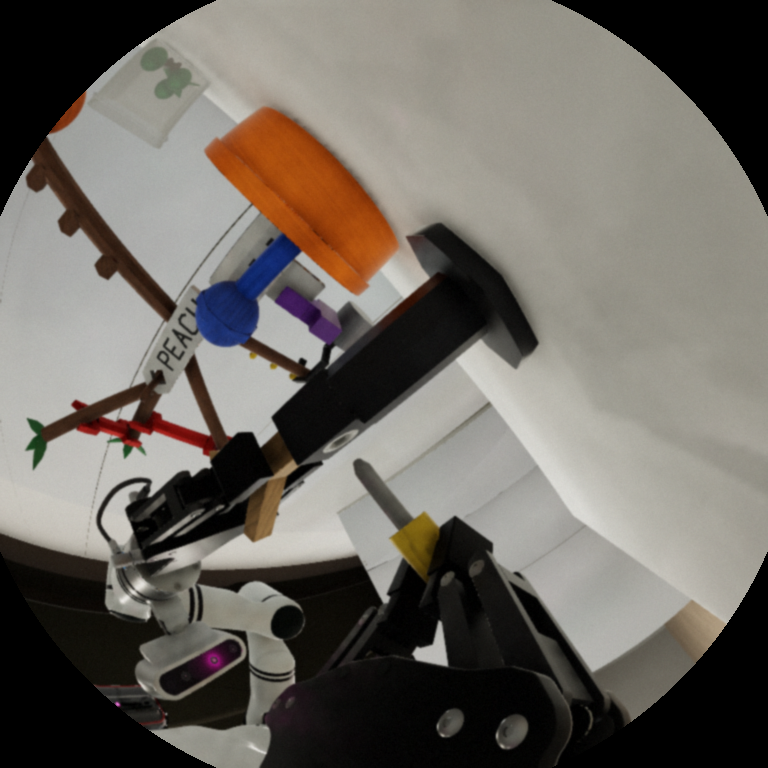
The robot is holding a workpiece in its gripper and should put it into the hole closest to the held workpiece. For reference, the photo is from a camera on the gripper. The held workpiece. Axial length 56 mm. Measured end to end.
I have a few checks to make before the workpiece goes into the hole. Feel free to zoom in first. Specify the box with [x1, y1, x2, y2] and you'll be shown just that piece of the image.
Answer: [290, 410, 430, 550]
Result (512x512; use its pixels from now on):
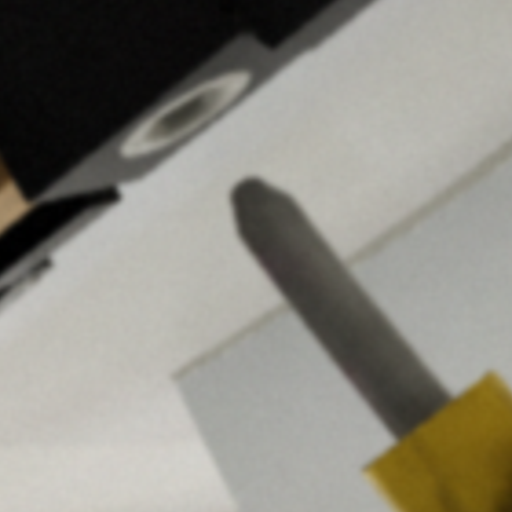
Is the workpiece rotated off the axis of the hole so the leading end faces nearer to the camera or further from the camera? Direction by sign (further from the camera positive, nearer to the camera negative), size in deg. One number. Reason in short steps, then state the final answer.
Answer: If it were straight, the workpiece would be seen about 82° from end-on
It's seen about 74° from end-on
Its back end leans 82 - 74 = 8° nearer to the camera, so its leading end points further from the camera
Answer: 8
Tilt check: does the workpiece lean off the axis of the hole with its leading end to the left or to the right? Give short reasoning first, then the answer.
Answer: Leading end at x=241, y=184
30 mm back along its center line: x=439, y=435
If it were straight, that would be at x=420, y=444
The difference has a component of 20.4 px to the right
At about 10.99 px/mm, that's 20.4 / 10.99 = 1.9 mm
Its back end leans asin(1.9 / 30) = 4° that way, so its leading end points to the left
Answer: Left
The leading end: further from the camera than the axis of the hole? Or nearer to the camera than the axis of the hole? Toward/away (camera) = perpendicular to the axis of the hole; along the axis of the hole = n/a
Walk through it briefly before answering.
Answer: Leading end at x=241, y=184, hole at x=186, y=114
Gap along the axis ≈ 7.6 mm
Pushed straight in, it lands at x=199, y=119
Its miss has a component of 10.2 px further from the camera
Scale that way ≈ 2.3 px/mm
Offset = 10.2 / 2.3 = 4.4 mm
Answer: Further
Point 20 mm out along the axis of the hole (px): x=305, y=296
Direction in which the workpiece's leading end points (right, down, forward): [-0.61, -0.68, 0.42]
